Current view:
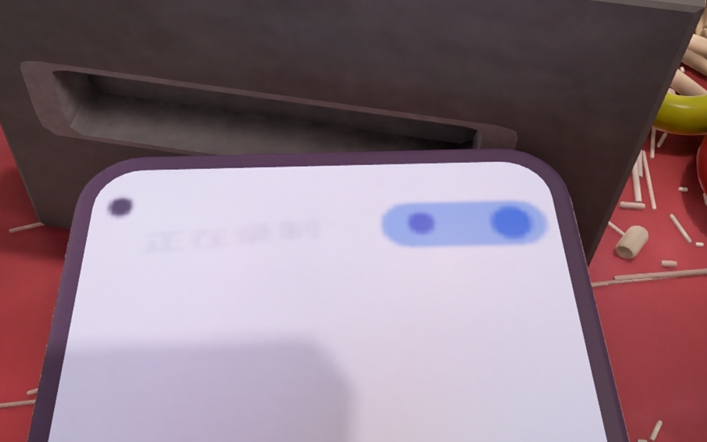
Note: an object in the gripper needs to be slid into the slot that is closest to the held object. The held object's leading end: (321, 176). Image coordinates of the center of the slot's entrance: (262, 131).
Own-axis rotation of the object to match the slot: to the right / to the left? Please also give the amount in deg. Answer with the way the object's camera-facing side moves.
Right, 2°

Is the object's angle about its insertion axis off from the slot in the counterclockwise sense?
Yes.

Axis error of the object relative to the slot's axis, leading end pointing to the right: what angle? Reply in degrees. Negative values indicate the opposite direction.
-11

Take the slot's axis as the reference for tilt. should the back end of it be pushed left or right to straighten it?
left

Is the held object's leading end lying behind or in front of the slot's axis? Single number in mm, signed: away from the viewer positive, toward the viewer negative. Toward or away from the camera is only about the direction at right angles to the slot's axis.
-10.3

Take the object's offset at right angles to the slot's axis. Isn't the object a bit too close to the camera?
Yes
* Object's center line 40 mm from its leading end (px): (324, 401)
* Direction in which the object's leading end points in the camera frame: [0.00, -0.79, 0.62]
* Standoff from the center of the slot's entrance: 15.1 mm
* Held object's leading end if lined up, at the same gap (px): (242, 193)
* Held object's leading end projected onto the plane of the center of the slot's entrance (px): (337, 111)
